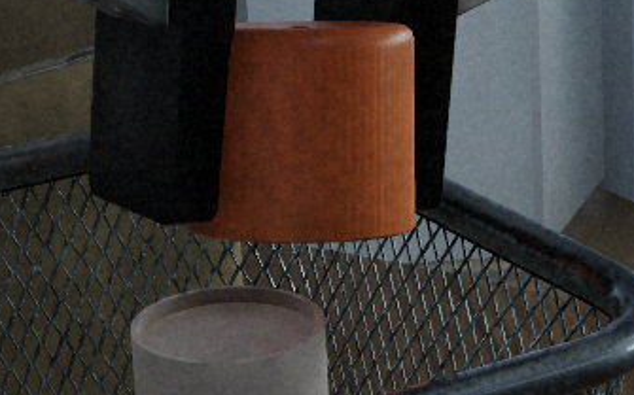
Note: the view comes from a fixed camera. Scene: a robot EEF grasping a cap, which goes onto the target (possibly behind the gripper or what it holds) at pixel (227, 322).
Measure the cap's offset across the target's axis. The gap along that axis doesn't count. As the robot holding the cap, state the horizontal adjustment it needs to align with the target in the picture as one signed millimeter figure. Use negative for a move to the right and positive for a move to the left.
+9.5 mm
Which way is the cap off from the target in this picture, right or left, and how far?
Right, 9.5 mm
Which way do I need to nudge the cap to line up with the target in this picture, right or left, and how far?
Left, 9.5 mm
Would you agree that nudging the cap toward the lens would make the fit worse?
No
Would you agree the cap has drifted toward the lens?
No
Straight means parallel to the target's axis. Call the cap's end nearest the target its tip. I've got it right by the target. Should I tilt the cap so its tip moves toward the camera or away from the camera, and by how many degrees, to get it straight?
Tip away from the camera, 14°
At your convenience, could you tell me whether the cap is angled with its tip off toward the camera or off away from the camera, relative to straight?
Toward
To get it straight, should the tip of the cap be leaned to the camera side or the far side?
Lean it 14° to the far side.
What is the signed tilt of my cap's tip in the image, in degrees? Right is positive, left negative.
-3°
